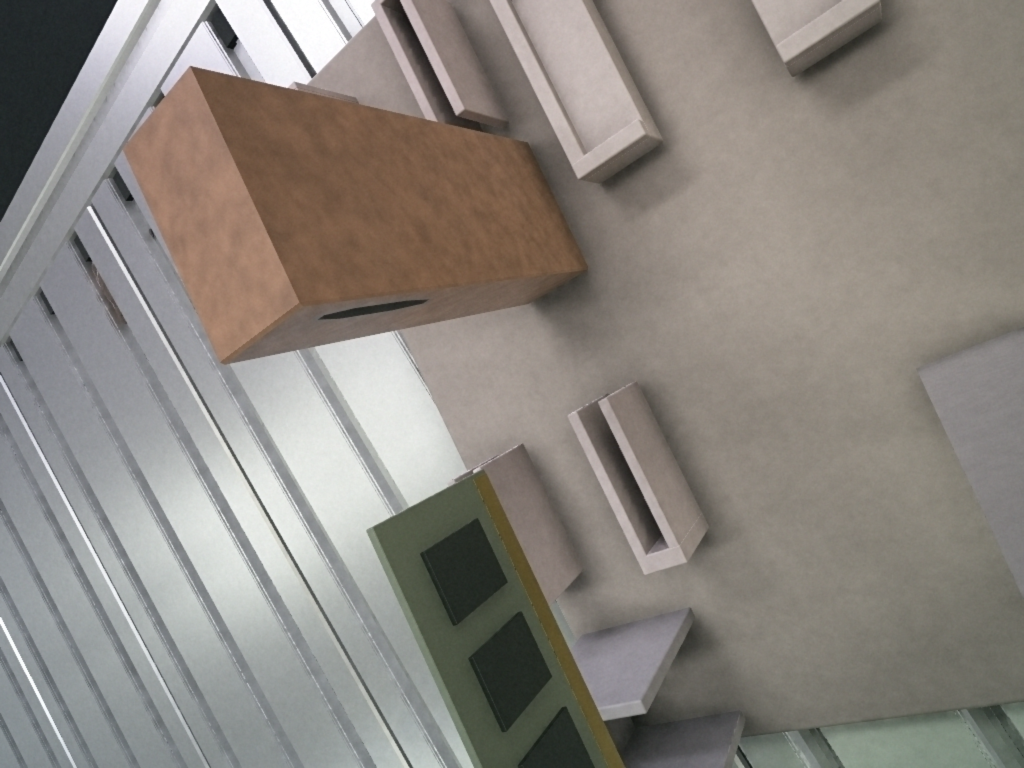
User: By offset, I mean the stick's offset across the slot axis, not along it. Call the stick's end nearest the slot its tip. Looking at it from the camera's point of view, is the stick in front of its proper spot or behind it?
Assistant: front
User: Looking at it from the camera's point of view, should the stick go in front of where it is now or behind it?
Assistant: behind
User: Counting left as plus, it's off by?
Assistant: 4.7 mm
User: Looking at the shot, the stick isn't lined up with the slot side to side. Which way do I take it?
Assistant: Right
